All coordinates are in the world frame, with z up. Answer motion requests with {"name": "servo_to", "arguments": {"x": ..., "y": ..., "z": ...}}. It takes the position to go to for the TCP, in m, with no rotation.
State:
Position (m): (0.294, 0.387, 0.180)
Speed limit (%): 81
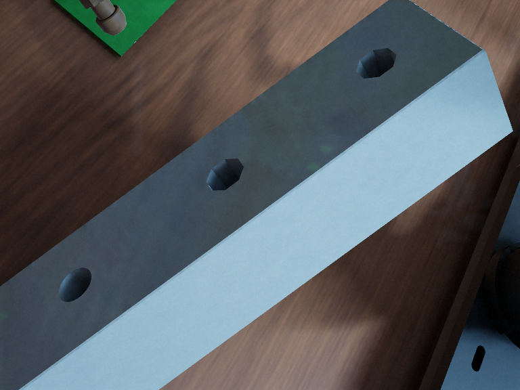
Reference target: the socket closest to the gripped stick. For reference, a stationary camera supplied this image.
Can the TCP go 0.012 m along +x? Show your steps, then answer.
Now at (0.294, 0.387, 0.180)
Move by (0.012, 0.000, 0.000)
x: 0.294 + 0.012 = 0.306
y: 0.387 + 0.000 = 0.387
z: 0.180 + 0.000 = 0.180
Answer: {"name": "servo_to", "arguments": {"x": 0.306, "y": 0.387, "z": 0.180}}
